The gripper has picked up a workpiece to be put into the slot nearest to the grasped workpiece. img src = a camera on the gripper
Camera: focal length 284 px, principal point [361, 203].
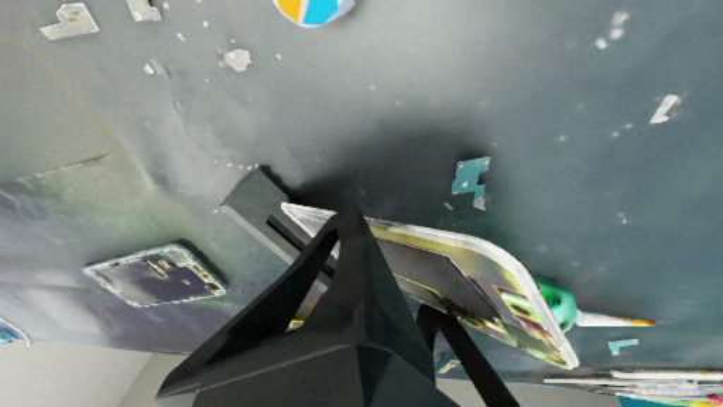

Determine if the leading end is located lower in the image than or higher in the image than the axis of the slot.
higher
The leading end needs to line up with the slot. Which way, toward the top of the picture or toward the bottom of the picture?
down
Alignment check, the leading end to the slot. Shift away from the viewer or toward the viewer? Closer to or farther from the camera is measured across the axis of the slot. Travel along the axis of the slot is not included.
toward
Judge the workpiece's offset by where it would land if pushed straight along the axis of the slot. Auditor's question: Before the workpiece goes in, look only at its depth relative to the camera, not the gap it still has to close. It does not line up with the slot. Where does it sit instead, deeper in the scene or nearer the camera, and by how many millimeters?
Deeper in the scene, 3.2 mm
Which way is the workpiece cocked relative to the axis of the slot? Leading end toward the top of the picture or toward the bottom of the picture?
up
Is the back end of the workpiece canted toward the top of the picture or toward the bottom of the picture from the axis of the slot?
down
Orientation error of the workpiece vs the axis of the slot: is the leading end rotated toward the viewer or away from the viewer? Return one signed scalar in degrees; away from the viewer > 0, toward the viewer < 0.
7
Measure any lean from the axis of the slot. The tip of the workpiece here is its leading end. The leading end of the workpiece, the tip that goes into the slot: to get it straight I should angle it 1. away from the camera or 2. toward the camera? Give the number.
2
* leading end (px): [313, 235]
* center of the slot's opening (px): [307, 252]
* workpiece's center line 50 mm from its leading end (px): [347, 248]
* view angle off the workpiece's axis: 27°
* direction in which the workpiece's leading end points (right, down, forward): [-0.56, -0.07, 0.82]
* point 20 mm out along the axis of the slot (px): [322, 252]
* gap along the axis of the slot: 2.7 mm
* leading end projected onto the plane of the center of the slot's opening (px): [311, 235]
